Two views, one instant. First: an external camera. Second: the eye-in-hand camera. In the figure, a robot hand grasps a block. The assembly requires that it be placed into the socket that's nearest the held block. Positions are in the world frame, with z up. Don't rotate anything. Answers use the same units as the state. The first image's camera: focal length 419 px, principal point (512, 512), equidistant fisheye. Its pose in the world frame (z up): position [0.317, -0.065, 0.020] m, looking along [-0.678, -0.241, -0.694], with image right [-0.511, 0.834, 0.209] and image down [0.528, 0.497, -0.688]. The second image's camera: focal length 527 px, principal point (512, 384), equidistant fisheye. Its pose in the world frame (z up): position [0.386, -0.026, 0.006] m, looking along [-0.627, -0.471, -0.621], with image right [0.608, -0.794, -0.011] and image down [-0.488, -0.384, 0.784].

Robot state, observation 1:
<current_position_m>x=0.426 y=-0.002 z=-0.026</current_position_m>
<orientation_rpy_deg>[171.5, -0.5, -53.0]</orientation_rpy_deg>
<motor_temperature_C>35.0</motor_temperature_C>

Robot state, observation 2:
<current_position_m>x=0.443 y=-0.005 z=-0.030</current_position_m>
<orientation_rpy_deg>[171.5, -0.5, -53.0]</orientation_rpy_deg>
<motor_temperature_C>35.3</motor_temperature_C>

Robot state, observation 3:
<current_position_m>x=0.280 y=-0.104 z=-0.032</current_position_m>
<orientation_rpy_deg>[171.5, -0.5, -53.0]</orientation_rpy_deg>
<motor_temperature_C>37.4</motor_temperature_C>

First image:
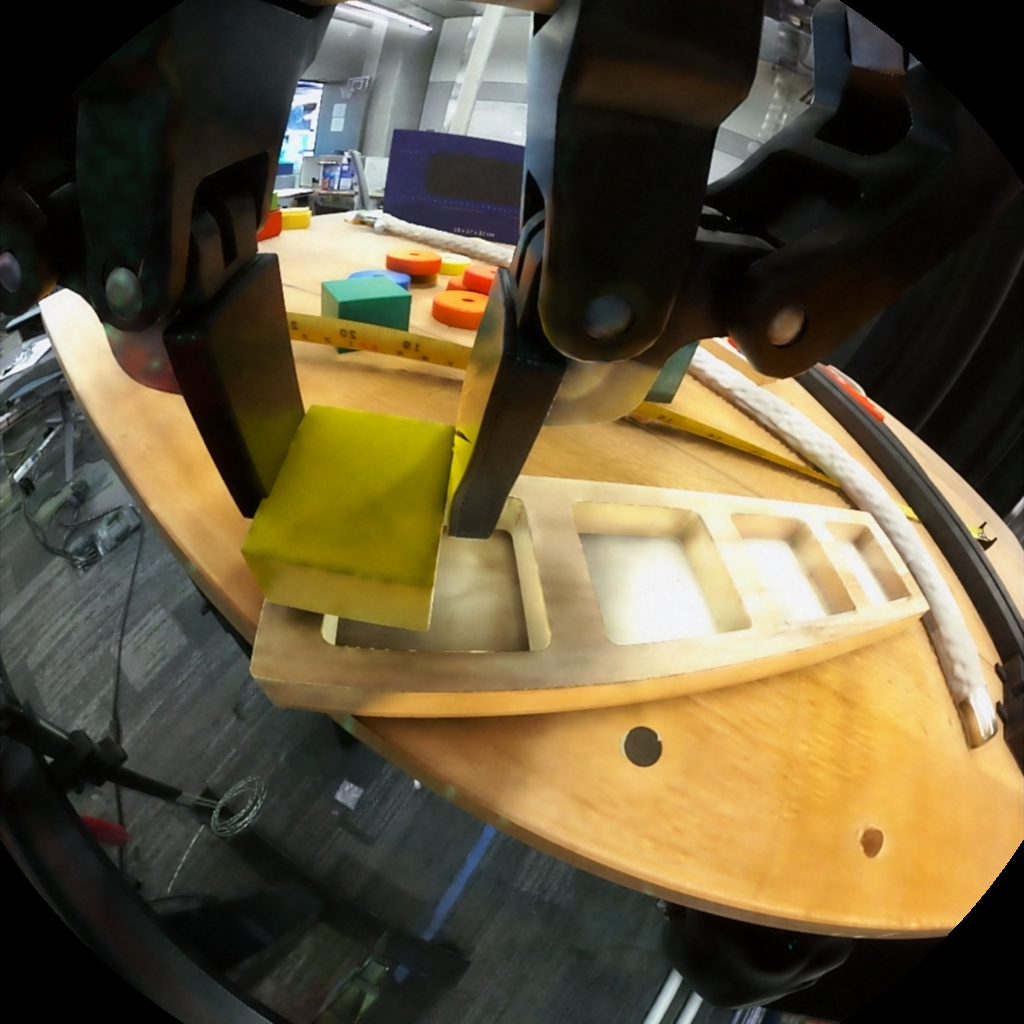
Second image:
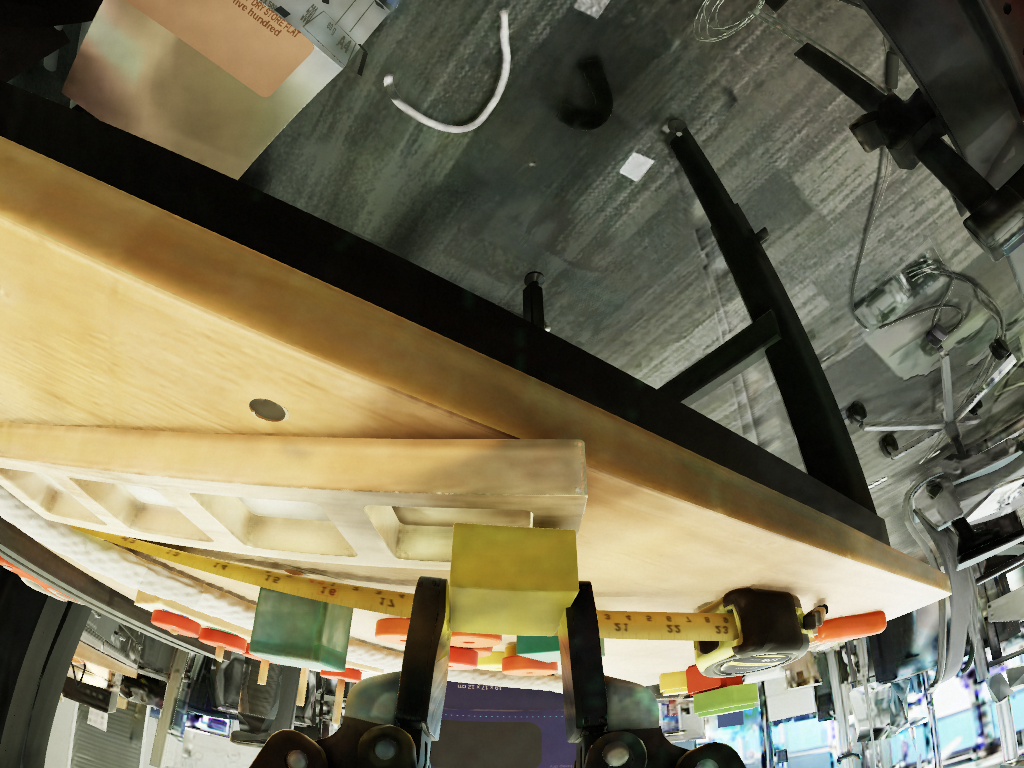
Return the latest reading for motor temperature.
37.4 C

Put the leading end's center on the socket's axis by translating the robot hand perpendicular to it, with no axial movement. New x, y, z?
x=0.272 y=-0.093 z=-0.032
